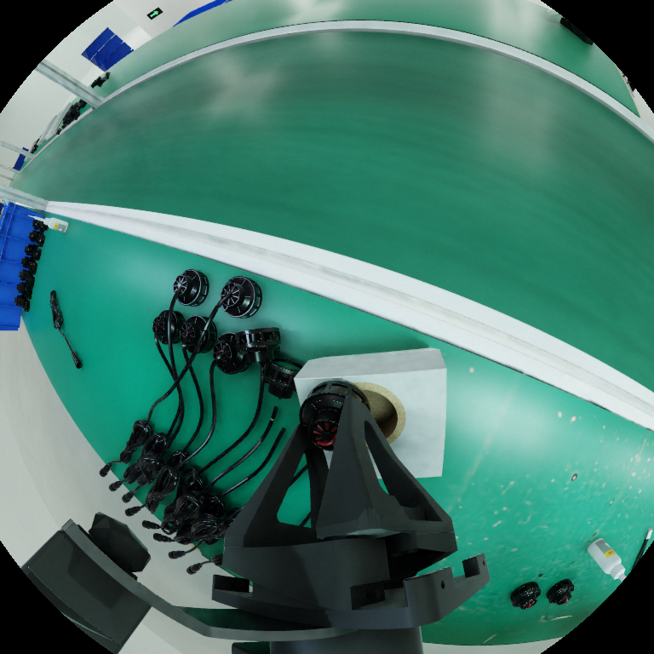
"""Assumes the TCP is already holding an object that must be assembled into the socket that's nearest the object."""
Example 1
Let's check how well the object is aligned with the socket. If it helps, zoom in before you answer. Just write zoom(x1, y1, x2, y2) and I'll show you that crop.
zoom(250, 310, 420, 480)
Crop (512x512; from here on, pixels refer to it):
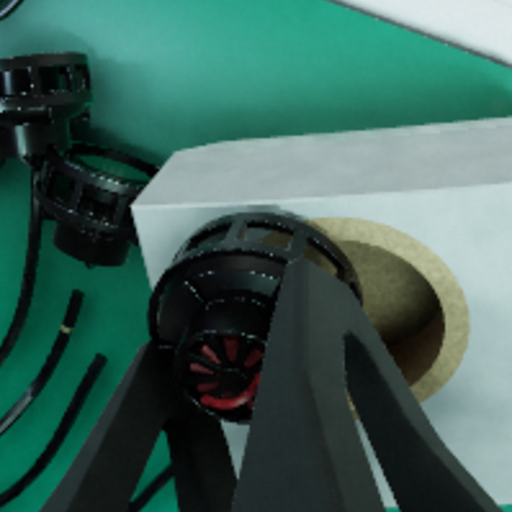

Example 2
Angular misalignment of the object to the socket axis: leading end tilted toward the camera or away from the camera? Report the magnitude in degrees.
Toward, 1°

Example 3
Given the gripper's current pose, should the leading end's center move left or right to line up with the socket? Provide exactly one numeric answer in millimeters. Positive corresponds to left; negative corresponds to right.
-16.6

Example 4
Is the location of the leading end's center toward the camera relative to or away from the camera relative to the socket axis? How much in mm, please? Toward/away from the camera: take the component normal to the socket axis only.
Toward, 3.5 mm

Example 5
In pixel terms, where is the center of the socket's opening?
(343, 326)

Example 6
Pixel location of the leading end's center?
(265, 296)

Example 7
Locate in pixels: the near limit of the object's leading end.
(287, 215)

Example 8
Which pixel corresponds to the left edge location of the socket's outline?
(246, 297)

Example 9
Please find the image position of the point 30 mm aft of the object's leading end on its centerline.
(227, 394)

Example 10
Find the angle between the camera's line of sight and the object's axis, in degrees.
37°

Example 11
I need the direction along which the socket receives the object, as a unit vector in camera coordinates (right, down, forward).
[0.25, -0.28, 0.93]

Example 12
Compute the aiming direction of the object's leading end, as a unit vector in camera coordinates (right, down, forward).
[0.24, -0.30, 0.92]

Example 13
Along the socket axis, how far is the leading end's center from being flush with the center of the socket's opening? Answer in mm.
2.6 mm

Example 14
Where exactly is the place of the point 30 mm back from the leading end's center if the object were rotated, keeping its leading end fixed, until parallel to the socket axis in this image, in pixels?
(224, 391)

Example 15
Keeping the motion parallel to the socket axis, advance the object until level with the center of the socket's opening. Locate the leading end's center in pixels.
(268, 289)

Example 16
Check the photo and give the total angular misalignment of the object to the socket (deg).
1°
